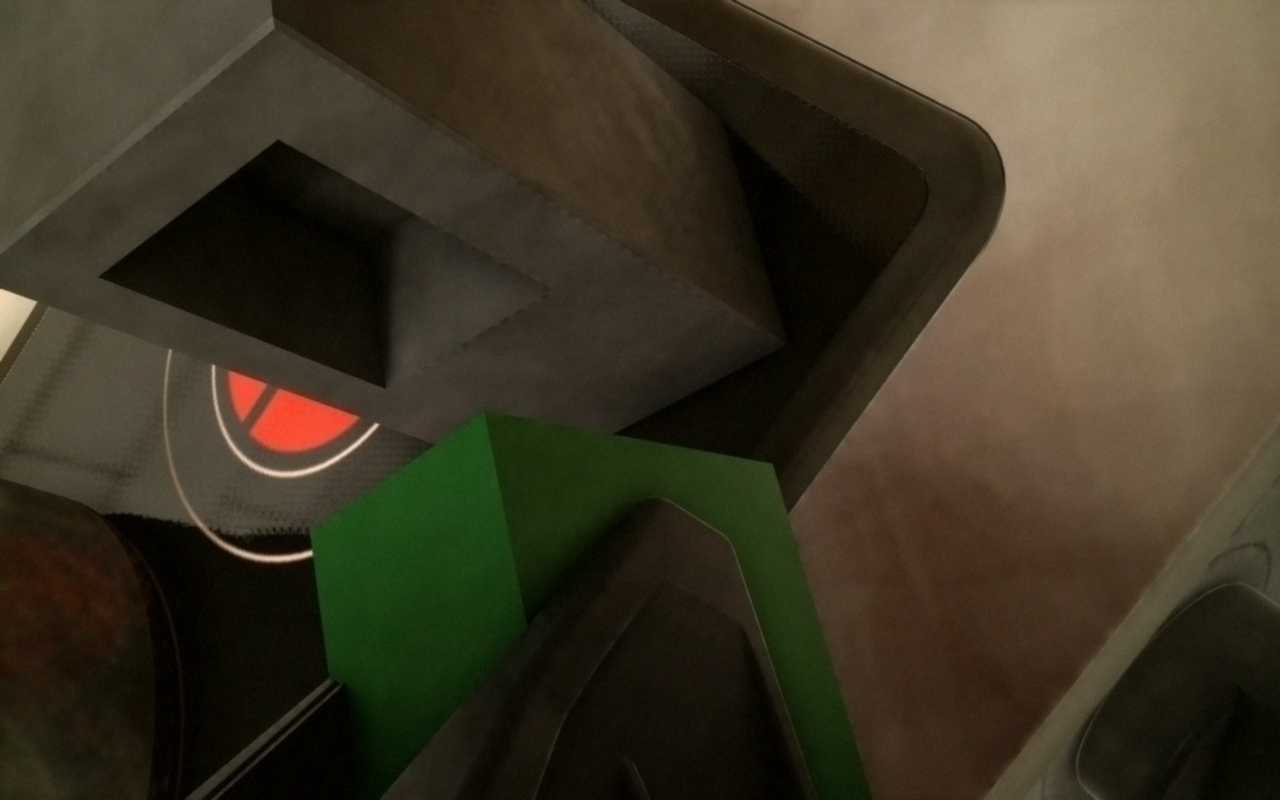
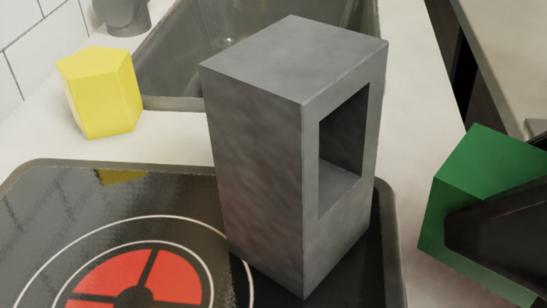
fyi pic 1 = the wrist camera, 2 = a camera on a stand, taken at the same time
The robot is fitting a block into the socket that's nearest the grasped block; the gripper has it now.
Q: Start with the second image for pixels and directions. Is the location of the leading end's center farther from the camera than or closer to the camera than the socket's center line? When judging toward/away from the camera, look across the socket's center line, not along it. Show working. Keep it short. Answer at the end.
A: The second image: leading end at (444, 188), socket at (343, 153)
The first image: leading end at (552, 496), socket at (340, 283)
Let g be the gap along the axis, d the offset away from the second image's camera, and s the offset downward in the second image
s ≈ -2.3 mm
In the second image it looks 34.3 mm out along the axis: 0.91 g + 0.41 d = 34.3
In the first image it looks 18.2 mm across the axis (right is positive): 1.0 d + 0.05 s = 18.2
Solving: g = 29.4 mm, d = 18.3 mm
Answer: farther

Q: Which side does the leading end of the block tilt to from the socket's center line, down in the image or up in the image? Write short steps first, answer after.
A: Leading end at (444, 188)
10 mm back along its center line: (473, 202)
If it were straight, that would be at (474, 201)
The difference has a component of 1.8 px down in the image
At about 3.2 px/mm, that's 1.8 / 3.2 = 0.6 mm
Its rear end leans asin(0.6 / 10) = 3° that way, so its leading end points up in the image
Answer: up

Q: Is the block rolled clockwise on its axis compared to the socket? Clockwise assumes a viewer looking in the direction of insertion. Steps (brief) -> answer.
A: Across its leading end, its midline runs from (424, 215) to (462, 163)
Matched to the socket, that would run from (425, 211) to (460, 167)
So it's rolled about 9° counterclockwise
Answer: no

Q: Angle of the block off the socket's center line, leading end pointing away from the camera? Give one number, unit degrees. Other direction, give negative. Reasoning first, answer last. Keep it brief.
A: If it were straight, the block would be seen about 78° from end-on
It's seen about 80° from end-on
Its rear end leans 80 - 78 = 2° farther from the camera, so its leading end points closer to the camera
Answer: -2
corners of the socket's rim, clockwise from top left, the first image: (97, 277), (278, 139), (553, 289), (386, 389)
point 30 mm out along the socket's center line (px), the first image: (366, 537)
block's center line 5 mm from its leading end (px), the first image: (563, 543)
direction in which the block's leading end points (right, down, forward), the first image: [-0.23, -0.89, 0.40]
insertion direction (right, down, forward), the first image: [-0.19, -0.87, 0.46]
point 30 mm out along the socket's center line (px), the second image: (430, 190)
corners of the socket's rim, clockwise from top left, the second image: (319, 121), (369, 81), (361, 176), (317, 220)
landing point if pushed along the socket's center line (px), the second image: (365, 155)
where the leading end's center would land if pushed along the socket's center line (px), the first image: (509, 254)
